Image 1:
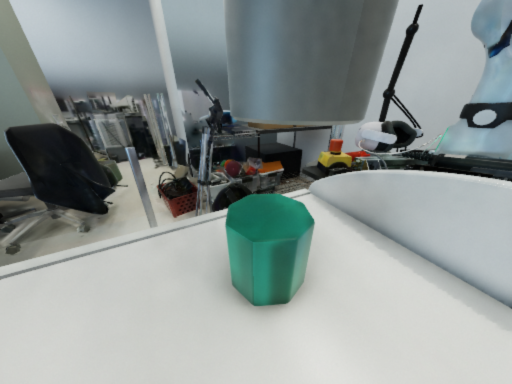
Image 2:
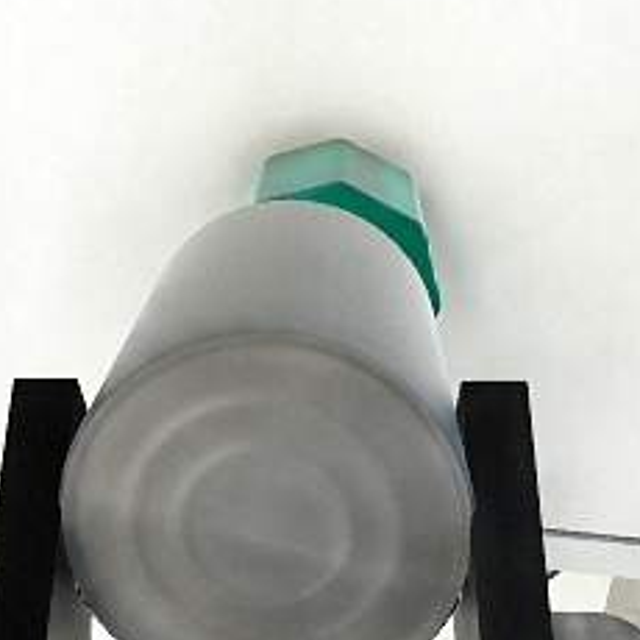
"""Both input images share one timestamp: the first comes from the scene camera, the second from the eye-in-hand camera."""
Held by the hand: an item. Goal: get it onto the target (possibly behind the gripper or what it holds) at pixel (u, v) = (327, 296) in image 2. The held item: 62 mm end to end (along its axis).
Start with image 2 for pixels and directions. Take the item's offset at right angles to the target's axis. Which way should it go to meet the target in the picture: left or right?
Right
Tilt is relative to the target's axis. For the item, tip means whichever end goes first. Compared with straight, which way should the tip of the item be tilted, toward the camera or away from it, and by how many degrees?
Toward the camera, 2°
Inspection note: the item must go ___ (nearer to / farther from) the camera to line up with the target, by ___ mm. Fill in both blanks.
Farther from, 5 mm
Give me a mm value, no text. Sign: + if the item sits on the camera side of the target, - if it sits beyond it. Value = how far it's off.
5
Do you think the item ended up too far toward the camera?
Yes
